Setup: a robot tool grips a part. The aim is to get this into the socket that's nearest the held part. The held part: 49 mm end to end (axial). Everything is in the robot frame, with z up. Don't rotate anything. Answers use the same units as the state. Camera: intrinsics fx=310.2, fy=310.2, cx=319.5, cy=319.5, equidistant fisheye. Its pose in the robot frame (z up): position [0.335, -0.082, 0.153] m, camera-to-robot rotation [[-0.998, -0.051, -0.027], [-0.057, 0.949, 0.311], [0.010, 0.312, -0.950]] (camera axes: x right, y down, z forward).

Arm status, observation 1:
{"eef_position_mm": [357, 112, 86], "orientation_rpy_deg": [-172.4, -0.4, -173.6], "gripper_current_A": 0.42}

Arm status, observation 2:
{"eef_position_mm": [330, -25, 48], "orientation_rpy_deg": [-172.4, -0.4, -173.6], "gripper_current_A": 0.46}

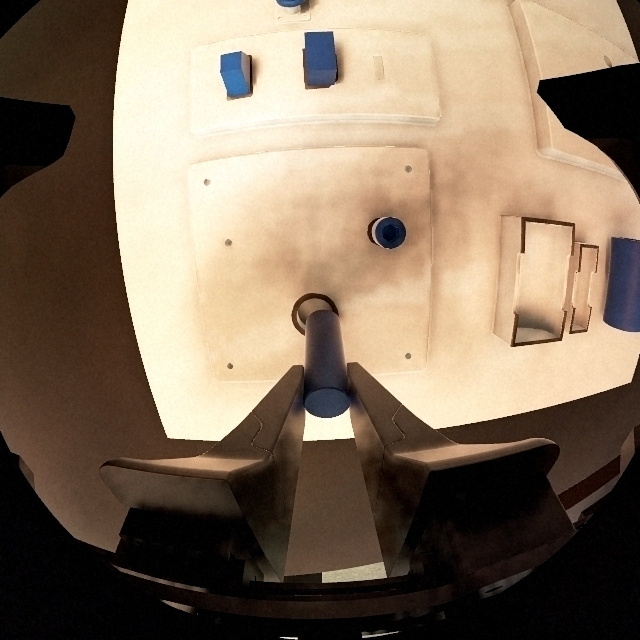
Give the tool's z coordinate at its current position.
48
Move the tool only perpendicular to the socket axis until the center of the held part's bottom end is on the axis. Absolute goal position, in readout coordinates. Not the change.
[334, -28, 48]
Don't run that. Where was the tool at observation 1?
[357, 112, 86]
